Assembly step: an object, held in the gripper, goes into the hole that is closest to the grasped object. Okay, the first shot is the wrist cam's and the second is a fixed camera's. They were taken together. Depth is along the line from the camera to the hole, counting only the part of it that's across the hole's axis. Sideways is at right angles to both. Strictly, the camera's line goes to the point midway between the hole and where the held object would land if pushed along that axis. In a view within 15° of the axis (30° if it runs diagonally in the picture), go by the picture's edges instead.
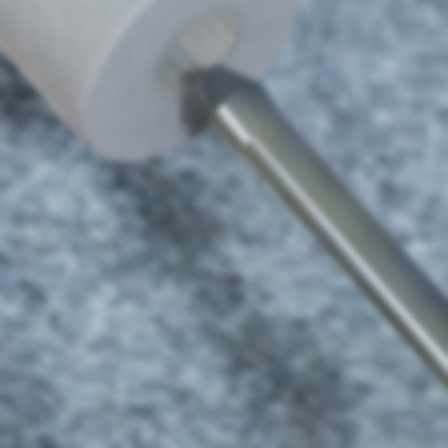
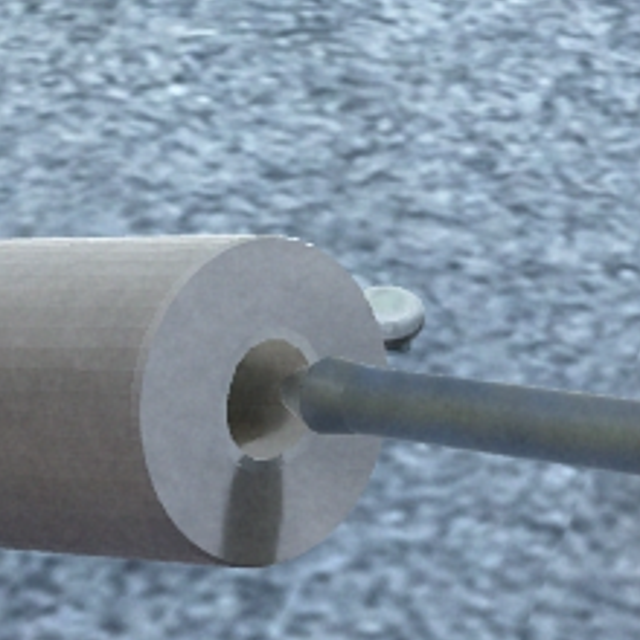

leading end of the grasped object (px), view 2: (292, 390)
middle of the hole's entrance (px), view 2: (271, 400)
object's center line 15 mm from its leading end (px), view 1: (356, 236)
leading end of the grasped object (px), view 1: (209, 75)
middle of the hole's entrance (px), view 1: (196, 54)
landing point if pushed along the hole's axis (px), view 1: (190, 54)
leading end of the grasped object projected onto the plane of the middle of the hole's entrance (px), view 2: (266, 390)
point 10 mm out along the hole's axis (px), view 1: (291, 153)
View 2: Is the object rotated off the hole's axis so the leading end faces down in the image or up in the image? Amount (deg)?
3 degrees up
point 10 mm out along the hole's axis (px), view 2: (397, 403)
